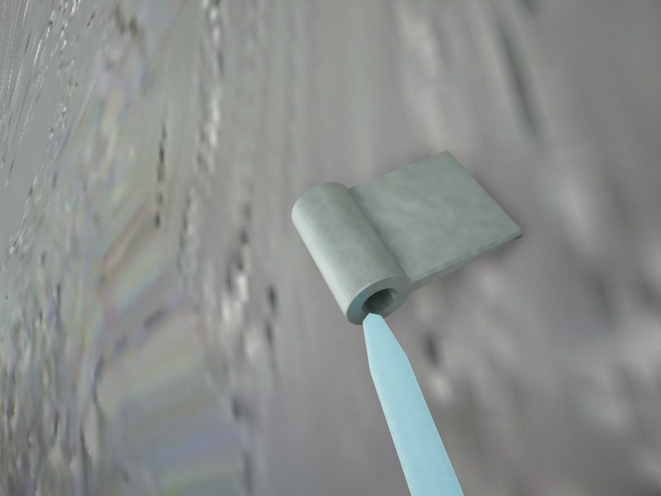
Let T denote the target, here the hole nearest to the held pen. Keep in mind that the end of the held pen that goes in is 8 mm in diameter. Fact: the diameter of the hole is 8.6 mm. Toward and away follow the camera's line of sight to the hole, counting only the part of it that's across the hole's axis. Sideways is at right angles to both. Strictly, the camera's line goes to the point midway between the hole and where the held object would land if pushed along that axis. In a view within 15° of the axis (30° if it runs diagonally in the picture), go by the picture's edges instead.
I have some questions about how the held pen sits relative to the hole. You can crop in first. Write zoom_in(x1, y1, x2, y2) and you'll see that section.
zoom_in(310, 280, 480, 450)
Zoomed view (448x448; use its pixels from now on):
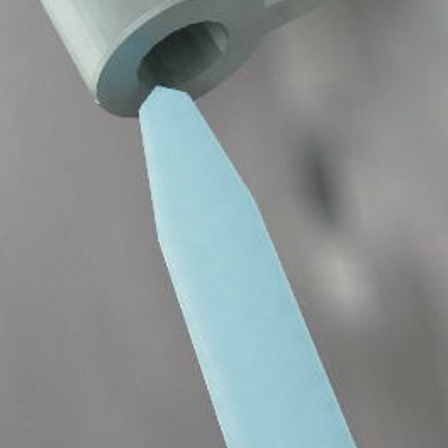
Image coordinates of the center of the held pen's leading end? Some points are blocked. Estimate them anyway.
(156, 85)
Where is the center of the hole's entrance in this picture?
(183, 56)
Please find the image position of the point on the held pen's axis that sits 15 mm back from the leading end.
(215, 244)
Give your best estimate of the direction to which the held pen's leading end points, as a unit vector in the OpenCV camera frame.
[-0.25, -0.73, 0.63]
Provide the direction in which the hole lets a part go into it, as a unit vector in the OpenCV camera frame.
[-0.41, -0.69, 0.59]
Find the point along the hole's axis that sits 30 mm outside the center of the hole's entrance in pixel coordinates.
(378, 374)
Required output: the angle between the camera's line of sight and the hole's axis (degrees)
61 deg
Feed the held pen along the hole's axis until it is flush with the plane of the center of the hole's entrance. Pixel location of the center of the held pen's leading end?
(150, 75)
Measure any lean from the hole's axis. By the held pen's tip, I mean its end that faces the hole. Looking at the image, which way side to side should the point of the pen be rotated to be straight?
Left
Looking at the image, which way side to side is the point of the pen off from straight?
Right
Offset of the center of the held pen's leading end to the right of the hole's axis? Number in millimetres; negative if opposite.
-3.2
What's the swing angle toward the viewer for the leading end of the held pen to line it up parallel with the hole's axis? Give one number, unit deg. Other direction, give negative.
4
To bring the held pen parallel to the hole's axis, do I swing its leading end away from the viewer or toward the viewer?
toward
